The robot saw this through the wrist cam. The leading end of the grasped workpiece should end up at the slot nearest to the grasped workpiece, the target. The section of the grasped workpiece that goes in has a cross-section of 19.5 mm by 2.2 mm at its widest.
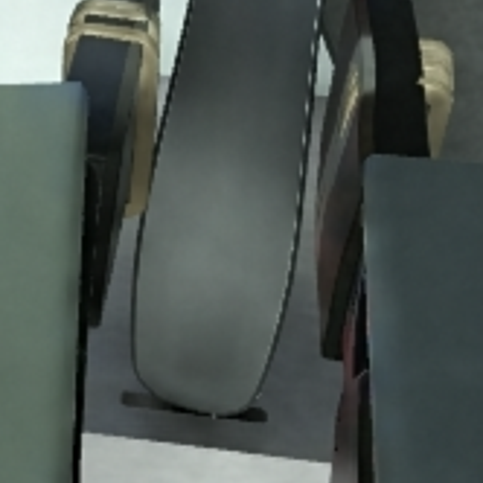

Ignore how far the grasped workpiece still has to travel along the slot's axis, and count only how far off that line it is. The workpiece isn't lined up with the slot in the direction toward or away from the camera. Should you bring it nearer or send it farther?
Farther
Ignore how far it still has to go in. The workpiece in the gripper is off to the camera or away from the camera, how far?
To the camera, 2 mm.
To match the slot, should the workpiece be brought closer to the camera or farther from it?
Farther
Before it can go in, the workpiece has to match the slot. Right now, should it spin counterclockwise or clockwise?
counterclockwise
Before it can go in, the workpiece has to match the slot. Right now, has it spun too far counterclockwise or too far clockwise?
clockwise
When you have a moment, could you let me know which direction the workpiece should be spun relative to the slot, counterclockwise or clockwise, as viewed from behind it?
Counterclockwise
